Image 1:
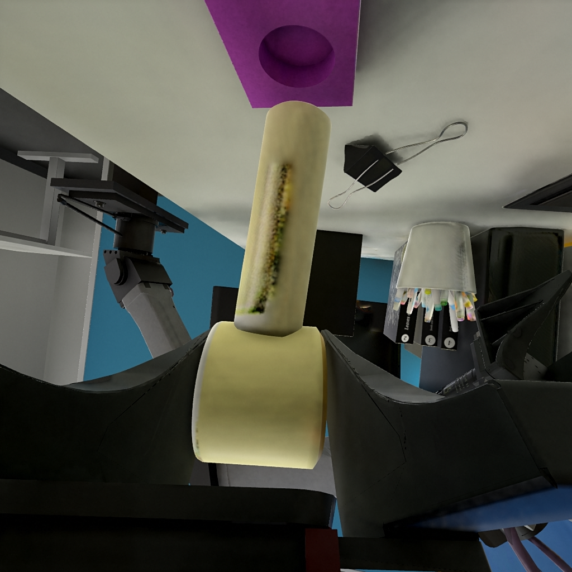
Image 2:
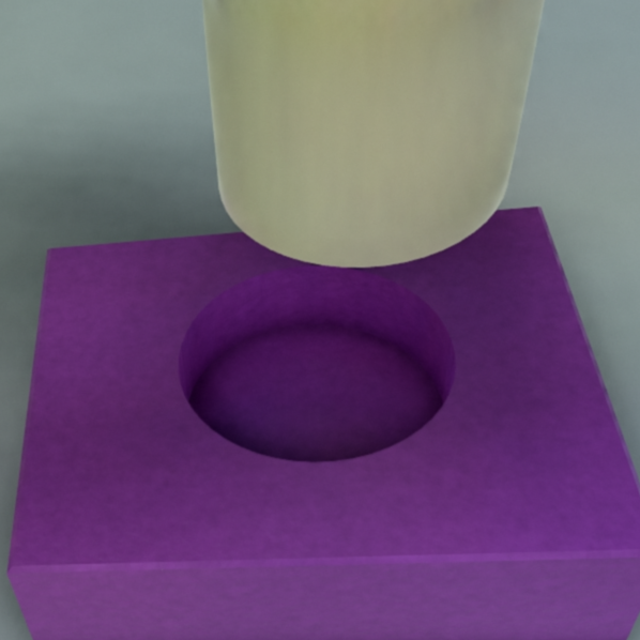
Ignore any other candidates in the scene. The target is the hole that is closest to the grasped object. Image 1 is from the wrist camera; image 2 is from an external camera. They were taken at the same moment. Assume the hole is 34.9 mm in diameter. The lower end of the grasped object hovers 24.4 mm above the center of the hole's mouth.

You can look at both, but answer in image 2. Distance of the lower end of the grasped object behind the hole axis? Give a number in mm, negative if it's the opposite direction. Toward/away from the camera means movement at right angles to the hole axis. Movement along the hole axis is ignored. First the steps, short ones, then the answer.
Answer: Image 2: leading end at (357, 191), hole at (312, 356)
Image 1: leading end at (297, 118), hole at (296, 60)
Let g be the gap along the axis, d the offset away from image 2's camera, and s the offset to the right in image 2
s ≈ 4.7 mm
In image 2 it looks 18.7 mm out along the axis: 0.69 g + 0.73 d - 0.02 s = 18.7
In image 1 it looks 3.4 mm across the axis (right is positive): 0.99 d + 0.11 s = 3.4
Solving: g = 24.2 mm, d = 2.9 mm
So: 2.9

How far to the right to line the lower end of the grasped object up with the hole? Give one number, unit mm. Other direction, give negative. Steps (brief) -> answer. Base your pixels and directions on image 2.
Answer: Leading end at (357, 191), hole at (312, 356)
Gap along the axis ≈ 24.4 mm
Pushed straight in, it lands at (350, 340)
Its miss has a component of 37.2 px to the right
Scale that way ≈ 7.93 px/mm
Offset = 37.2 / 7.93 = 4.7 mm
So: -4.7

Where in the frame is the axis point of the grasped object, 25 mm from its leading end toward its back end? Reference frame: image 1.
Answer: (292, 171)

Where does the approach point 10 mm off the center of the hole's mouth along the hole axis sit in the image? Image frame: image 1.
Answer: (294, 81)

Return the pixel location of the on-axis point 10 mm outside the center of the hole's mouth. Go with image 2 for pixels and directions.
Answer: (313, 300)

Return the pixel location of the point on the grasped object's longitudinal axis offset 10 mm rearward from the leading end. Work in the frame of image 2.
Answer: (361, 116)

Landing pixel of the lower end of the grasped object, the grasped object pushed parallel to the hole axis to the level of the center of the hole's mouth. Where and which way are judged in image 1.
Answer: (302, 68)

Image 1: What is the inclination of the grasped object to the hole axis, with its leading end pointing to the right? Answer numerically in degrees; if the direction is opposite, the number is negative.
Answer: 0
